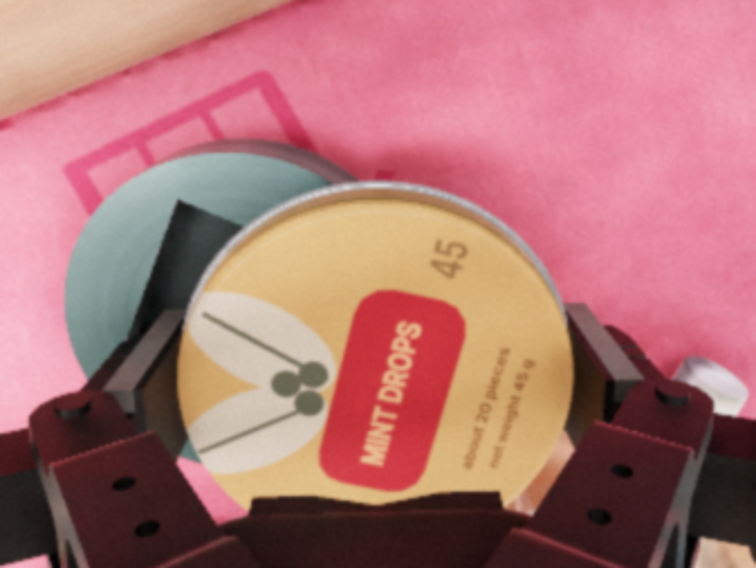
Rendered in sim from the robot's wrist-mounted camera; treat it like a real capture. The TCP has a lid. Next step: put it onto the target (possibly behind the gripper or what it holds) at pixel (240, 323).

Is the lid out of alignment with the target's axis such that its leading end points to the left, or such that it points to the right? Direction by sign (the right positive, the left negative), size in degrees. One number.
-3

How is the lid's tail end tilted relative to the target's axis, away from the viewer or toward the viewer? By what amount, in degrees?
2° toward

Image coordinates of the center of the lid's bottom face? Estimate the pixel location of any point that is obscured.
[377, 367]

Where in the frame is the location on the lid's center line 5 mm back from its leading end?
[377, 380]

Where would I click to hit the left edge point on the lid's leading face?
[185, 318]

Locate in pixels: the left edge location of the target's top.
[64, 274]

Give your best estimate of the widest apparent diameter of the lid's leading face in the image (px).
389

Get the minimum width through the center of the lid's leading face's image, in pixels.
346

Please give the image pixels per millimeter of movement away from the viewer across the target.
4.2

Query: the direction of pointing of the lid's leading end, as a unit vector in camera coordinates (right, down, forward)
[-0.04, -0.27, 0.96]

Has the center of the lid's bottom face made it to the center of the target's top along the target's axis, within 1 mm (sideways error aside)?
No
